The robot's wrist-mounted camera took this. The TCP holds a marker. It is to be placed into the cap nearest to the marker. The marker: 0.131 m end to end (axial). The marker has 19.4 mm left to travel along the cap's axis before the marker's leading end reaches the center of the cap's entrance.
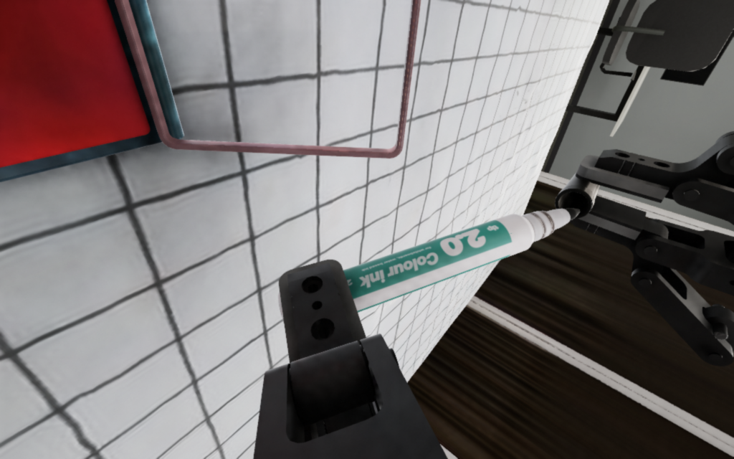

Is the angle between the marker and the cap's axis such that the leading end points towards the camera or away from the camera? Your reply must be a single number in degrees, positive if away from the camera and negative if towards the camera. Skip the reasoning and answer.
-13

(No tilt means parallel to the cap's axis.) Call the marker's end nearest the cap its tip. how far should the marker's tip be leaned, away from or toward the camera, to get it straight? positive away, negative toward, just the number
+13°

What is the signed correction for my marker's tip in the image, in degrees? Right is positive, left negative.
-30°

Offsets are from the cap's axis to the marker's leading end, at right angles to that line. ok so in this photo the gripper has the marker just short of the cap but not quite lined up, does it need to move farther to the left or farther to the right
farther to the left

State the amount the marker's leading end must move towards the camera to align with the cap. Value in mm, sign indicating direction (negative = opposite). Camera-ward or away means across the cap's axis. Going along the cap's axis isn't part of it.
-7.2

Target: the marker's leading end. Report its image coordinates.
(578, 210)

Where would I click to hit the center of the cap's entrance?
(572, 204)

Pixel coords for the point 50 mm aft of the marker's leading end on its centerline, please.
(479, 245)

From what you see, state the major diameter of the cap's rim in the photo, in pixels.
30 px

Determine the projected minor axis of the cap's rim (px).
24 px

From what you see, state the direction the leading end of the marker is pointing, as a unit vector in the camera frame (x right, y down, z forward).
[0.93, -0.30, 0.20]

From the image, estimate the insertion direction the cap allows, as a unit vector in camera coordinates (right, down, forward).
[0.63, -0.43, 0.65]

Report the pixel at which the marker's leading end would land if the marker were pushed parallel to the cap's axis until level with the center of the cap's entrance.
(587, 194)
